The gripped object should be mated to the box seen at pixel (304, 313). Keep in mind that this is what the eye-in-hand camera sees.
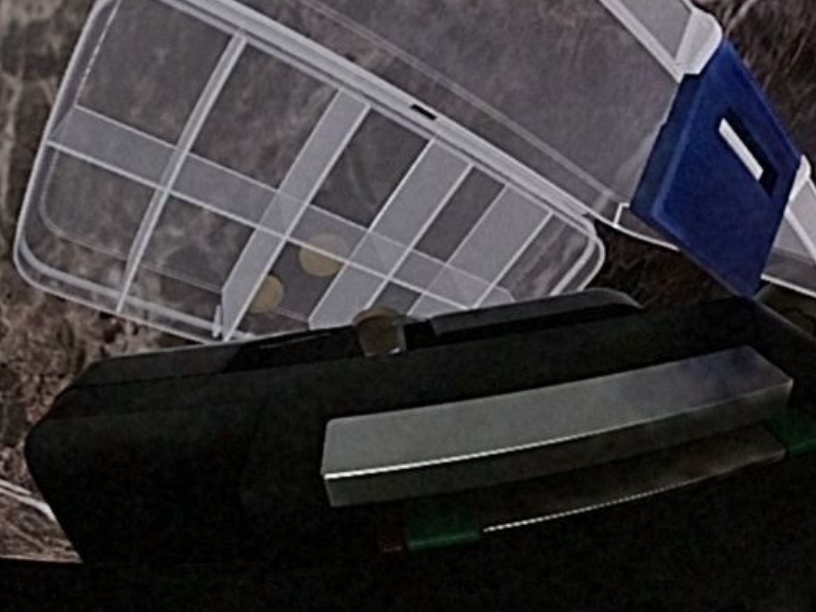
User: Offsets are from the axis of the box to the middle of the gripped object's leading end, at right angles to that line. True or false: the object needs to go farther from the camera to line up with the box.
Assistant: False
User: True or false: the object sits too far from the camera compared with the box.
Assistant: True
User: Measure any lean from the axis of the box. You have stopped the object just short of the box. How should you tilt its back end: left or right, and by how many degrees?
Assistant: Right, 10°
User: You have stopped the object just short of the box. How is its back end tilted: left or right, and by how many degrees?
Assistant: Left, 10°
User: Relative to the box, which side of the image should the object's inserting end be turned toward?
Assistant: Left
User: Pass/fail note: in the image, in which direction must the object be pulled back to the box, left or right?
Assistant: Left
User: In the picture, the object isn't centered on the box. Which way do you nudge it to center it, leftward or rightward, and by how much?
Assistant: Leftward, 15 mm
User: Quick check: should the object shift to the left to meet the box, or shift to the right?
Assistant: It should shift to the left.
